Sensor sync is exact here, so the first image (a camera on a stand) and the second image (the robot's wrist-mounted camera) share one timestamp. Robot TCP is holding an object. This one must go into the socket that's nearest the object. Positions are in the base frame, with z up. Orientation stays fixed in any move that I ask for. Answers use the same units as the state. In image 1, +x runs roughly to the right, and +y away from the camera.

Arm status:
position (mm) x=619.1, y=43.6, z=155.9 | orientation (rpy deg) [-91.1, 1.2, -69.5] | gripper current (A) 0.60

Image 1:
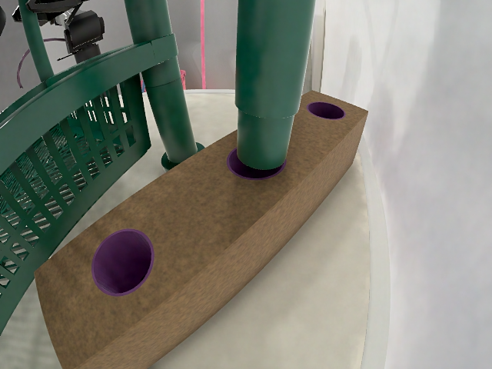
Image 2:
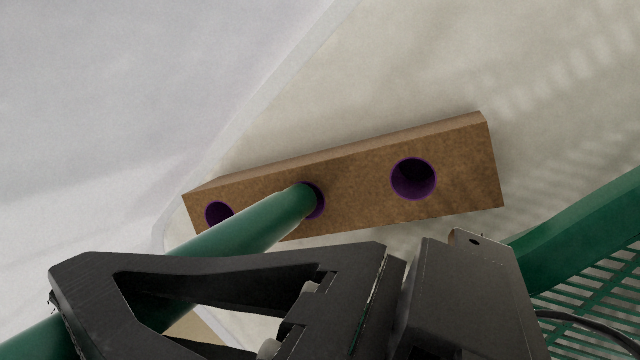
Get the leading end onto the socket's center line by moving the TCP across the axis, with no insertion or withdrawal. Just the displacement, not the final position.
x=-2.0, y=0.8, z=0.0
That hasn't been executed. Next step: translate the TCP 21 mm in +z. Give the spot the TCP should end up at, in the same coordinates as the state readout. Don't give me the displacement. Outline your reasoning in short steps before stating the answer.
Now at x=619.1, y=43.6, z=155.9
Move by x=0.0, y=0.0, z=21.0
x: 619.1 + 0.0 = 619.1
y: 43.6 + 0.0 = 43.6
z: 155.9 + 21.0 = 176.9
Final answer: x=619.1, y=43.6, z=176.9
